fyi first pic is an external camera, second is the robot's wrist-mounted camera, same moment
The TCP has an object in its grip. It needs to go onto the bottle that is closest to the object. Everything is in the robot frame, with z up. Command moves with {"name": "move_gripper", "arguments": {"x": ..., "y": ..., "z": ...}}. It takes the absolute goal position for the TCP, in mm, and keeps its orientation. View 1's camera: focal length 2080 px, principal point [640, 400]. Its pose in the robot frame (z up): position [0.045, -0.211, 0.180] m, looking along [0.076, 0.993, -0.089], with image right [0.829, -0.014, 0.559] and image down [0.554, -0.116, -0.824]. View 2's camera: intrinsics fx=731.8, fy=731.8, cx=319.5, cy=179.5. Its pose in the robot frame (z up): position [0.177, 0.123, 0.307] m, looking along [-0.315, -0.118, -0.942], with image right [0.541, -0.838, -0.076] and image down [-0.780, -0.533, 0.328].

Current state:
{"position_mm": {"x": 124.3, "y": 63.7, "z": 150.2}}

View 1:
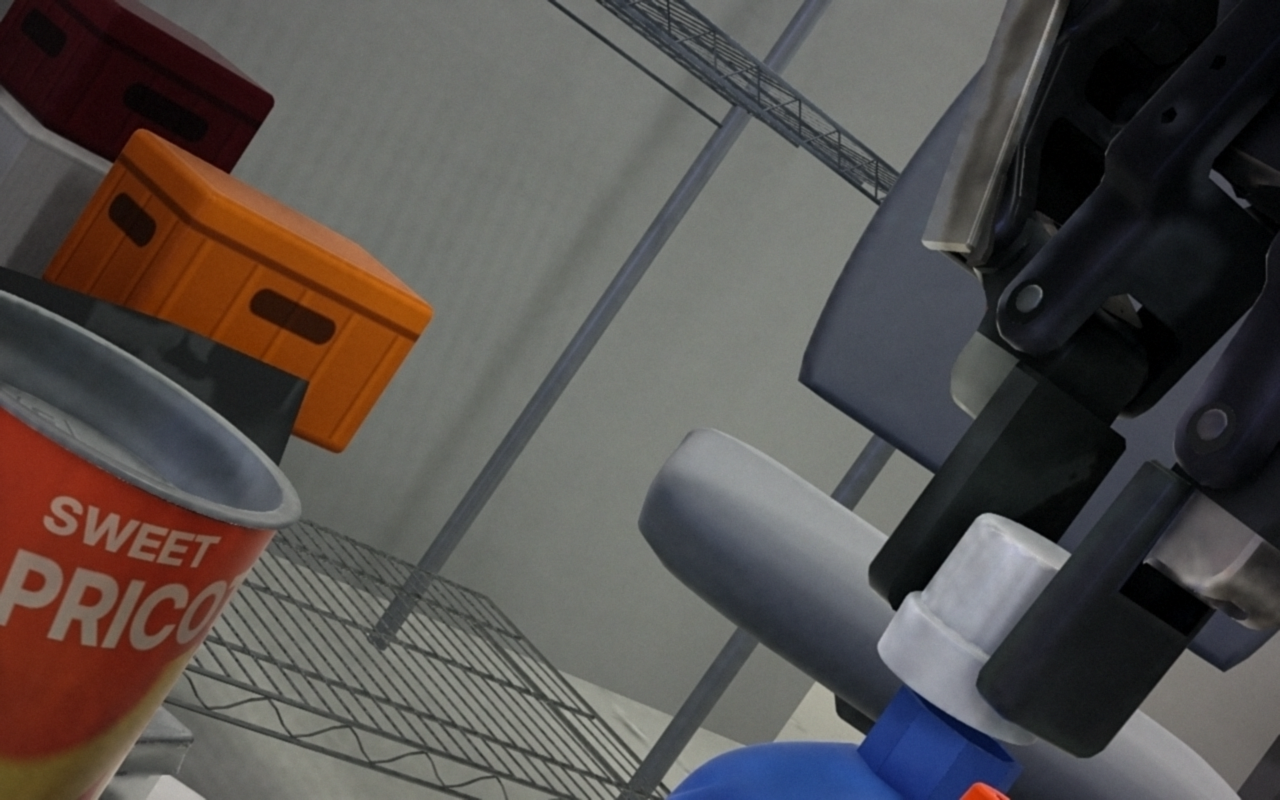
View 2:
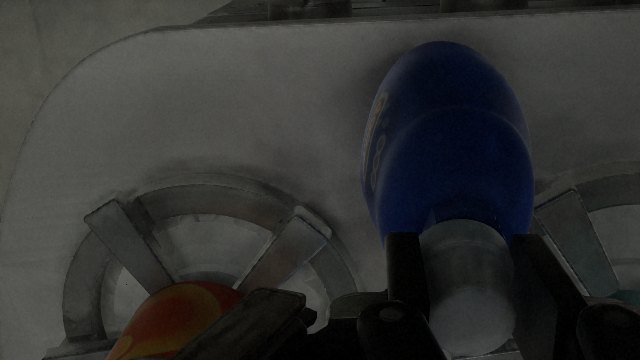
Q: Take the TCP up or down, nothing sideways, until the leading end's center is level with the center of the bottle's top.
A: {"name": "move_gripper", "arguments": {"x": 124.3, "y": 63.7, "z": 147.3}}
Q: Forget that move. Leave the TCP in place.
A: {"name": "move_gripper", "arguments": {"x": 124.3, "y": 63.7, "z": 150.2}}
